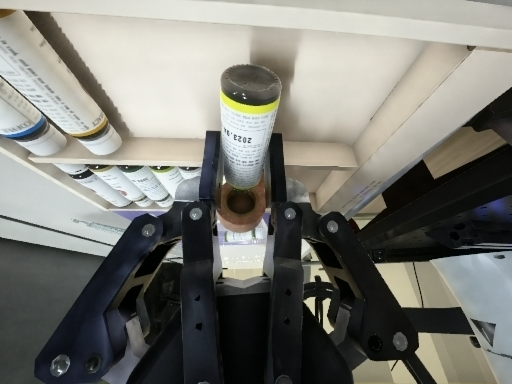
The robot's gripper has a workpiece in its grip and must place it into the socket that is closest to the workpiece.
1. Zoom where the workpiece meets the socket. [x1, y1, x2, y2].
[100, 0, 330, 230]
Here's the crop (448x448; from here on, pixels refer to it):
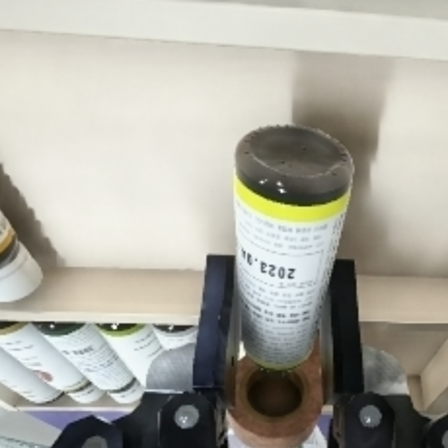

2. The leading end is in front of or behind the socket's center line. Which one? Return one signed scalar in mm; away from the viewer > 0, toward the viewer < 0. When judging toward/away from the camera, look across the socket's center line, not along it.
-3.8

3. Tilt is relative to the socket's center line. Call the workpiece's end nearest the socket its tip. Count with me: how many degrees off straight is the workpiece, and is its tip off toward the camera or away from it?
4 degrees, toward the camera.

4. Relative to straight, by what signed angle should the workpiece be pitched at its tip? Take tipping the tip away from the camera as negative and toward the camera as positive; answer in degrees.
-4°

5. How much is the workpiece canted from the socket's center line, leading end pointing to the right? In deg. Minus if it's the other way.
-1

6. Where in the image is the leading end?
(276, 358)

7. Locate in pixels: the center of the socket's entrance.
(275, 389)

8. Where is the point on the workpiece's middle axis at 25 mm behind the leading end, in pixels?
(280, 311)

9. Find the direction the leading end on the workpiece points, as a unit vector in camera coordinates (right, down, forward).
[-0.12, 0.52, 0.84]

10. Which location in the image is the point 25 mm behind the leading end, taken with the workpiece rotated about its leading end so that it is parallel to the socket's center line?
(279, 314)

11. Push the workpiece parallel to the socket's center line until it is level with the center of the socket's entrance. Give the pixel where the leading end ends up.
(273, 397)
